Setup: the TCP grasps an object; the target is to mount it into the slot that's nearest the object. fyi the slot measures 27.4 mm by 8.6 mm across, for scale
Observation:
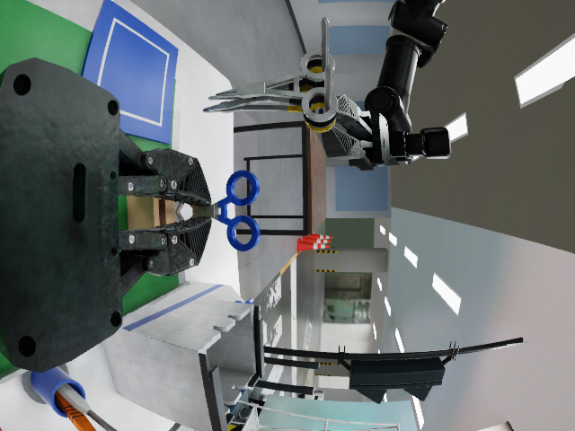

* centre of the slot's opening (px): (162, 215)
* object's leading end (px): (176, 212)
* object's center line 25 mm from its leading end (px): (197, 211)
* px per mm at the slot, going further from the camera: 0.8
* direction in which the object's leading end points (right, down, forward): [-0.94, 0.01, 0.33]
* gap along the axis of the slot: 2.7 mm
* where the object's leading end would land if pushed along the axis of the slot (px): (174, 212)

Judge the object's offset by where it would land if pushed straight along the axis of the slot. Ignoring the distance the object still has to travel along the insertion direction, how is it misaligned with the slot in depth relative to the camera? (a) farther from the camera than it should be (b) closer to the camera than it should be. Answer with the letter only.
a

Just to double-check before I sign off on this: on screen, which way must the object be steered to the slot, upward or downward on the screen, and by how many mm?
Downward, 2.5 mm

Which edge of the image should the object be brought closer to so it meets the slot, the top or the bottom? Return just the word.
bottom

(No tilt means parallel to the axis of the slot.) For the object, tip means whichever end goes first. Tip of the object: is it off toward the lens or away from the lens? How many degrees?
Away from the lens, 6°

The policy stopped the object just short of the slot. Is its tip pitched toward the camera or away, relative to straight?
Its tip is pitched away from the camera.
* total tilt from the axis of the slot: 6°
